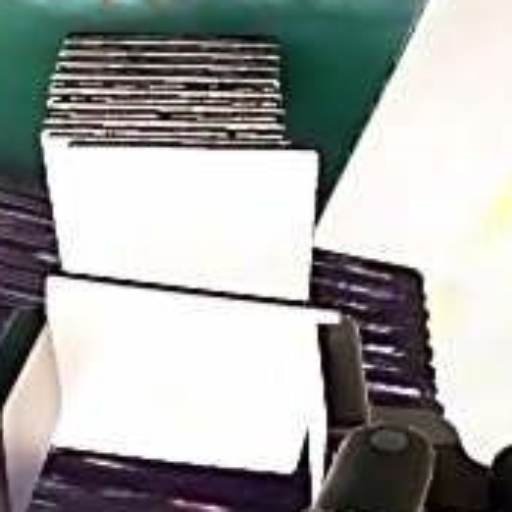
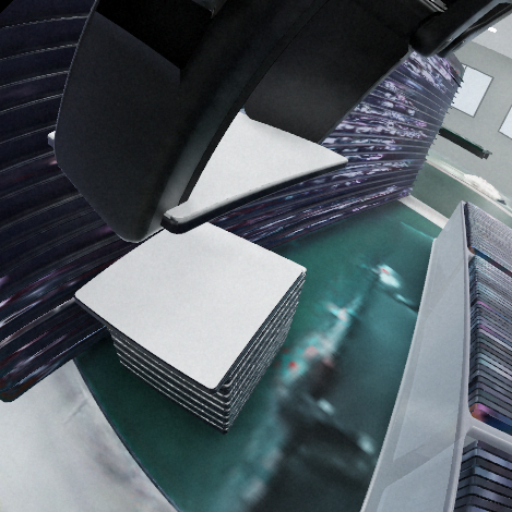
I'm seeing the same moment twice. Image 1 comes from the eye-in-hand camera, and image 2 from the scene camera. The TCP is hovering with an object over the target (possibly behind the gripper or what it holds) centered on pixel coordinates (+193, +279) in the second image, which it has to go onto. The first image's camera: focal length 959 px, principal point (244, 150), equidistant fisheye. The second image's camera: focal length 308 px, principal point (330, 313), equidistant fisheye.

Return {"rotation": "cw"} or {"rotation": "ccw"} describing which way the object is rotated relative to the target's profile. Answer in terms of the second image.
{"rotation": "cw"}
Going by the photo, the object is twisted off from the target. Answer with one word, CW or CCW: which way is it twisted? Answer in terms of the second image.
CW
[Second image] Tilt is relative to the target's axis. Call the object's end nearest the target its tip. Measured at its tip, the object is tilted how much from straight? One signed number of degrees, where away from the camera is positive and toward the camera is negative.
+2°
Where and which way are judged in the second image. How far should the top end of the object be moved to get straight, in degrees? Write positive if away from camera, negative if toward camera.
+2°
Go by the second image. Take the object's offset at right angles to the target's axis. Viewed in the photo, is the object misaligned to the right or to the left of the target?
Left
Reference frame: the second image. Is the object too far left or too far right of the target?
left
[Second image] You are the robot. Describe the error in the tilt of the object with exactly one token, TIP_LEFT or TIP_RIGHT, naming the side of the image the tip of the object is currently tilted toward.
TIP_LEFT
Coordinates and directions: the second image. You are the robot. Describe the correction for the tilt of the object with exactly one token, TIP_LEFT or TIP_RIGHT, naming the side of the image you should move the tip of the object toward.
TIP_RIGHT
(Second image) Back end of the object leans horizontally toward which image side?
Right
